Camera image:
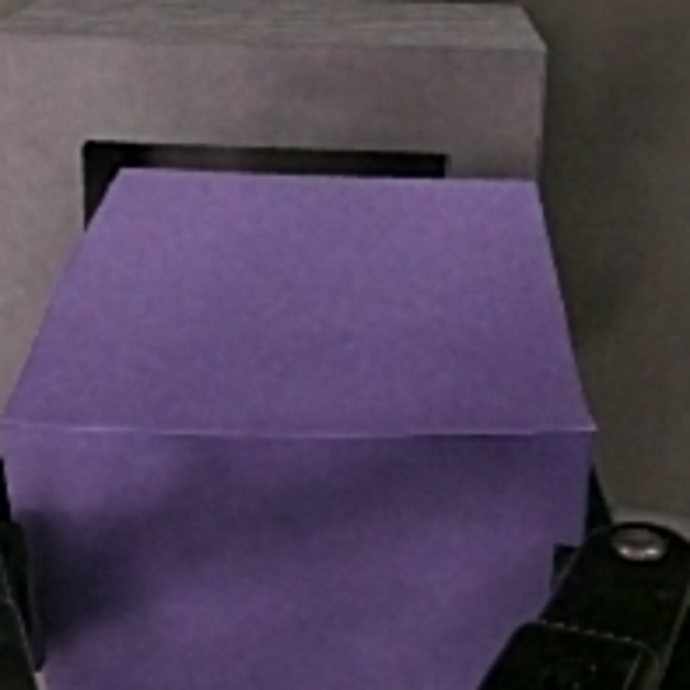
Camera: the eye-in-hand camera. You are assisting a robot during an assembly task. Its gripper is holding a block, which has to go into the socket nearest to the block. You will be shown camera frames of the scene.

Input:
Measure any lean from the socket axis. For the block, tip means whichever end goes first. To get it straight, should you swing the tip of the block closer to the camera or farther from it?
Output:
farther

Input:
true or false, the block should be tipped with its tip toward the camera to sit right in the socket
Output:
false

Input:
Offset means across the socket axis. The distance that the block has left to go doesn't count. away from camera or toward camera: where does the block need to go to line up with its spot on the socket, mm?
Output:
away from camera, 7 mm

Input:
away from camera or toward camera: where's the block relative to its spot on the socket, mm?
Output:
toward camera, 7 mm

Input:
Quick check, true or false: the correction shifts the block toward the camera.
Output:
False

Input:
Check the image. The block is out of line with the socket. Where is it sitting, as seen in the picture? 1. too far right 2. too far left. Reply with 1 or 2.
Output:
1
